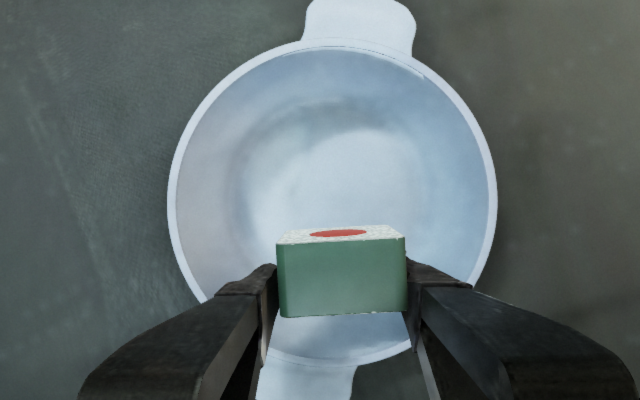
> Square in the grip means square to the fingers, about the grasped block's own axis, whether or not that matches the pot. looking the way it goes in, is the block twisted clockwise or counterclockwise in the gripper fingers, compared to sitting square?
counterclockwise
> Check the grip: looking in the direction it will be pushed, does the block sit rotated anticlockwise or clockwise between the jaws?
It sits rotated anticlockwise between the jaws.
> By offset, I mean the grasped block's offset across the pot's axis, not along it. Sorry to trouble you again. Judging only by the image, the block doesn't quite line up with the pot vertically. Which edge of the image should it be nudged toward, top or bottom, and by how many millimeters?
Top, 18.5 mm
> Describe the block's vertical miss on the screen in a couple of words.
Too far down
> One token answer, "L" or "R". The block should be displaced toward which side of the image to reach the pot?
L
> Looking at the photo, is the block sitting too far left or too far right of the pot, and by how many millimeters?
Too far right, 2.5 mm
